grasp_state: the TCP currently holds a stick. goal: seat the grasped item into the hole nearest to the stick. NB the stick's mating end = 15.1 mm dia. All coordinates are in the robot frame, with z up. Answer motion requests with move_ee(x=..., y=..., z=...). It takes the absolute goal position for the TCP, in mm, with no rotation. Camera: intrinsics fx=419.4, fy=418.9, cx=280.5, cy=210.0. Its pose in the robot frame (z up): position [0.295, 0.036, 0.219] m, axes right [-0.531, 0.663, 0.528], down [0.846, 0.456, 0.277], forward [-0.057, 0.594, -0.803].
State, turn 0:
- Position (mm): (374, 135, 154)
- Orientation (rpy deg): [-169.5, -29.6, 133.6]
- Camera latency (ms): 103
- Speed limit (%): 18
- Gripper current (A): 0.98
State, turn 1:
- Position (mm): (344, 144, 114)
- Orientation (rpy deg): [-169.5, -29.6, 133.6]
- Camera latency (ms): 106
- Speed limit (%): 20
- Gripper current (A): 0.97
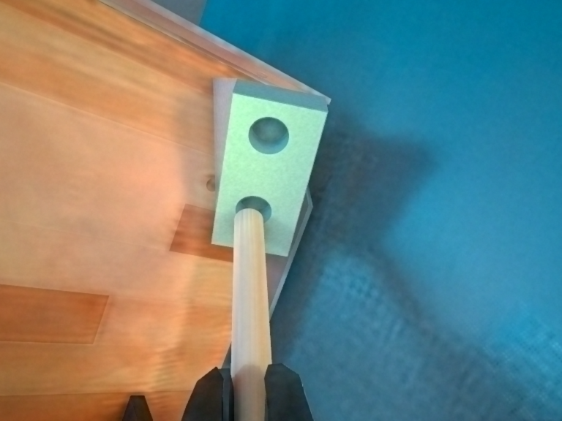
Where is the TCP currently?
(344, 144, 114)
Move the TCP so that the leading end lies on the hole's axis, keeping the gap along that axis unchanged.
move_ee(x=340, y=143, z=116)
